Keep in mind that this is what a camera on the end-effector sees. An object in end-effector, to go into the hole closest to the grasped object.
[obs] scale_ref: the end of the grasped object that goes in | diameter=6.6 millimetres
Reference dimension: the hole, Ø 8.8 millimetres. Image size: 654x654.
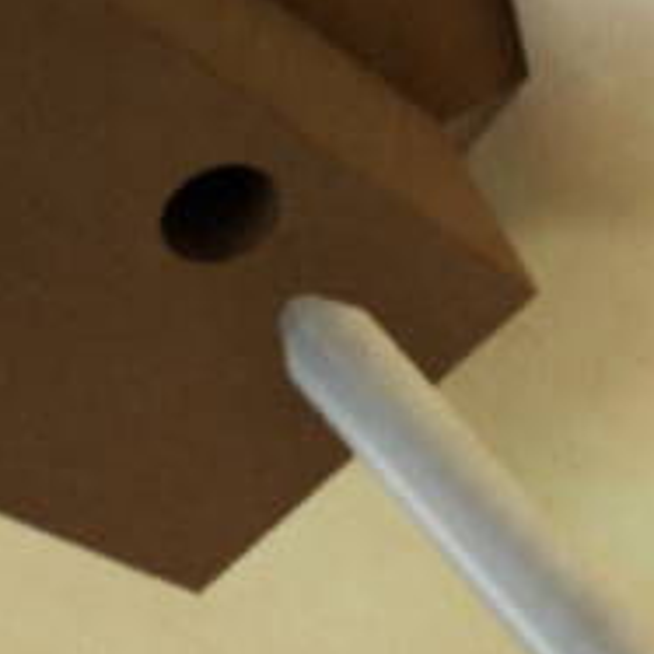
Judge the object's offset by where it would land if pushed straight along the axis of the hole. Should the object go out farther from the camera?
Yes

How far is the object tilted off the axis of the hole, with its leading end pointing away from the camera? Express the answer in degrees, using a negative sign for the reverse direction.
+2.4

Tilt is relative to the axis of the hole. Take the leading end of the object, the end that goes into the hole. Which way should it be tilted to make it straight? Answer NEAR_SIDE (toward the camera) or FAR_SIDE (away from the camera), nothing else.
NEAR_SIDE
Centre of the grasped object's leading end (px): (301, 313)
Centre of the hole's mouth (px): (222, 214)
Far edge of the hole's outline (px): (243, 255)
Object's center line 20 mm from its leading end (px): (461, 504)
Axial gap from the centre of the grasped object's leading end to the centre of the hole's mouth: 15 mm
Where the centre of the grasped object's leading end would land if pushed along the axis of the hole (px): (224, 163)
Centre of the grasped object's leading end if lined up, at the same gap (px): (297, 362)
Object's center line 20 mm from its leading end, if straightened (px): (418, 538)
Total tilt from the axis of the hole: 9.7°
